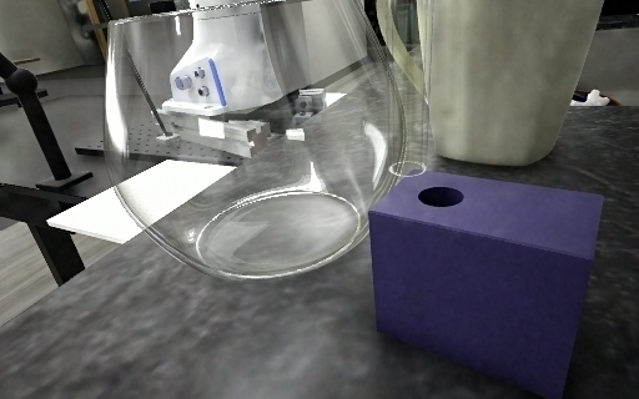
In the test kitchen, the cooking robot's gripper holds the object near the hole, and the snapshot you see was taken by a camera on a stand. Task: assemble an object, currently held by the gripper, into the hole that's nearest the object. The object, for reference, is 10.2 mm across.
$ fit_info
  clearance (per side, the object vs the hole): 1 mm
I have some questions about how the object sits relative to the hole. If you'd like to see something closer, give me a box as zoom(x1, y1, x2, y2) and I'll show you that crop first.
zoom(270, 30, 490, 250)
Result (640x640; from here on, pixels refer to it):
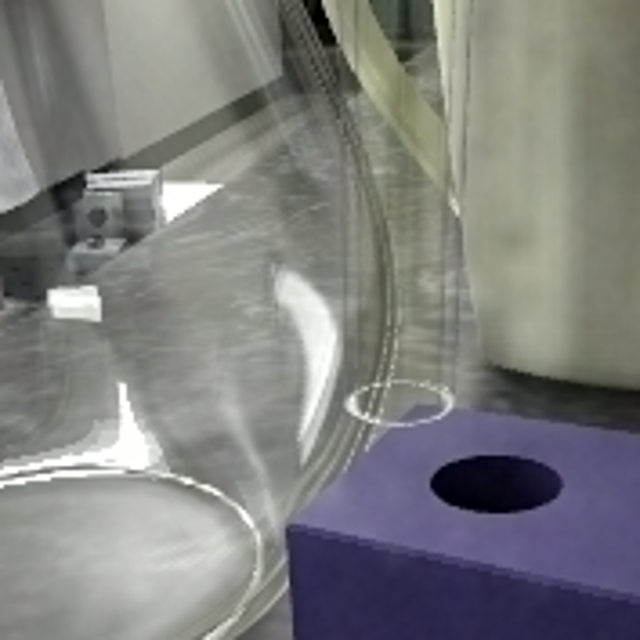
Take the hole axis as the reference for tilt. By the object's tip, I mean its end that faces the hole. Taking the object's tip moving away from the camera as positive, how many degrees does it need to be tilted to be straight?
-3°
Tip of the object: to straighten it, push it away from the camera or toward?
Toward
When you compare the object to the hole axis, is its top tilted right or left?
Right
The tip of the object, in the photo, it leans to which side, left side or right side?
left
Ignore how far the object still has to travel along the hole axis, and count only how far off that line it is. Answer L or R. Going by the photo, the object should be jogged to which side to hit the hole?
R
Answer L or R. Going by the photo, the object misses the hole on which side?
L
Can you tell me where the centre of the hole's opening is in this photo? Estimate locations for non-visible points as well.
(495, 482)
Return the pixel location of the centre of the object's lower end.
(399, 402)
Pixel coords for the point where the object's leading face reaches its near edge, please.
(397, 428)
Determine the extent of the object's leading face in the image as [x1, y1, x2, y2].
[343, 379, 455, 427]
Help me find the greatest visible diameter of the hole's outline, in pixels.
133 px
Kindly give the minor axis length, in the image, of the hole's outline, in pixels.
58 px
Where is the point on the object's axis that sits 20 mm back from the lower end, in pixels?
(401, 189)
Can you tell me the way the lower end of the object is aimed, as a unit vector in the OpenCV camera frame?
[0.10, 0.86, 0.50]
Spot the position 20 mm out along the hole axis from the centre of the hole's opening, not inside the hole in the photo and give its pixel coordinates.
(499, 278)
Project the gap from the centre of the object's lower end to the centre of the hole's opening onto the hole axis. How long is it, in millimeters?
8.7 mm
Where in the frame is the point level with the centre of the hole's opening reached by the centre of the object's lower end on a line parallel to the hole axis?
(400, 486)
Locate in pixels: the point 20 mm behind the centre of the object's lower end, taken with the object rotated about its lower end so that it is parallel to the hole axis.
(394, 187)
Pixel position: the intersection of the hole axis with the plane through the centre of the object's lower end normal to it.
(497, 398)
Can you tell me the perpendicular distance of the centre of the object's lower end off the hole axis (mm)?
8.8 mm
